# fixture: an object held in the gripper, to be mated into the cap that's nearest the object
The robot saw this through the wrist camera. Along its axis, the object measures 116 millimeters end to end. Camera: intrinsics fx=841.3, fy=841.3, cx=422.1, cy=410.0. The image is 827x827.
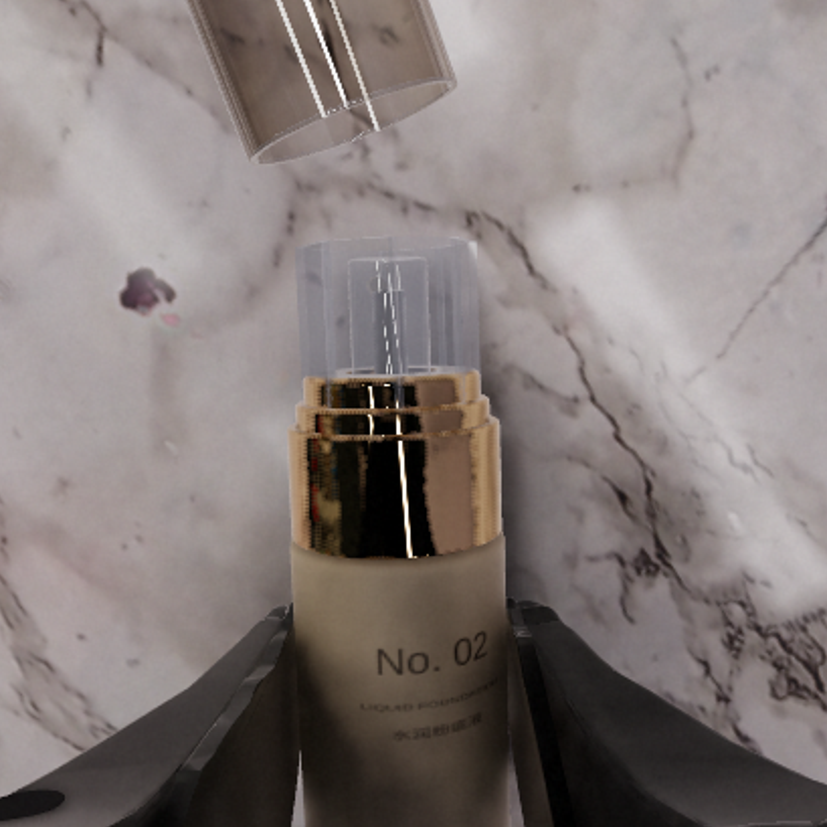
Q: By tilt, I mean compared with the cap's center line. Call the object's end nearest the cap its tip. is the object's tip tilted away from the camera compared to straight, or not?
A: yes
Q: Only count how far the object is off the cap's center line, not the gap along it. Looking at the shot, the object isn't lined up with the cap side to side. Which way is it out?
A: Left
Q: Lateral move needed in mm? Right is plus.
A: 1.6 mm
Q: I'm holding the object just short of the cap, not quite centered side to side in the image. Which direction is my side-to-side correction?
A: Rightward.
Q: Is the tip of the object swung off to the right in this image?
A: Yes.
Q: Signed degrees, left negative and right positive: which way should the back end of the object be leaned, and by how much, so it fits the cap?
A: +18.7°
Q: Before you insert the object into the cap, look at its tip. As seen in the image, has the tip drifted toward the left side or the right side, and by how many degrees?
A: The right side, 18.7 degrees
